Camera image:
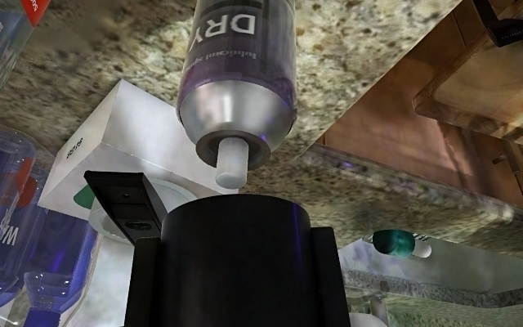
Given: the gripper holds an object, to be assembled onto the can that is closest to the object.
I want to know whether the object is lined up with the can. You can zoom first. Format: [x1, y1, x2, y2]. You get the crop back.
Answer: [110, 77, 360, 327]
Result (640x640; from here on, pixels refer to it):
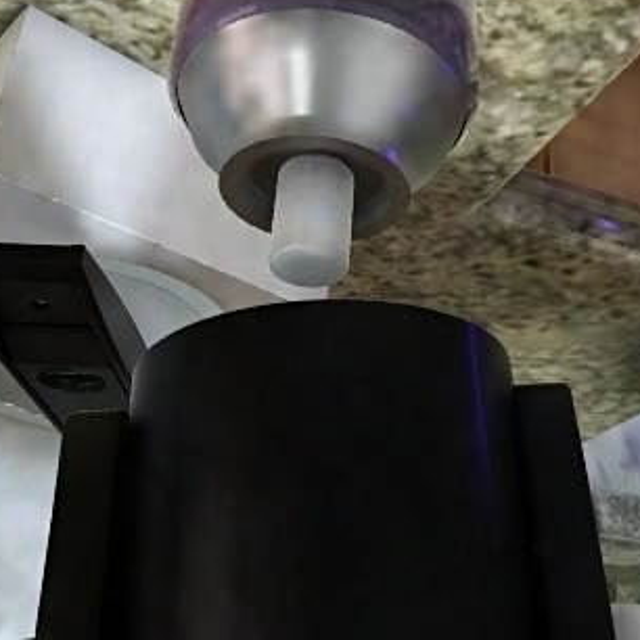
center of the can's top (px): [307, 272]
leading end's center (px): [324, 381]
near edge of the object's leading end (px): [334, 298]
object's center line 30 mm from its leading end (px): [330, 614]
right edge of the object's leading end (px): [506, 378]
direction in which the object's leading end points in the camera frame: [-0.06, -0.85, 0.52]
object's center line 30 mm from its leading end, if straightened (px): [307, 613]
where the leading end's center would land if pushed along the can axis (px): [332, 273]
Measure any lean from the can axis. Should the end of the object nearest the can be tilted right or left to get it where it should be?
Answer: right
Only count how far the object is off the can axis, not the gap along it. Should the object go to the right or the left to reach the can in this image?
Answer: The left
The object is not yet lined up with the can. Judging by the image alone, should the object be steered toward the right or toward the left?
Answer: Toward the left
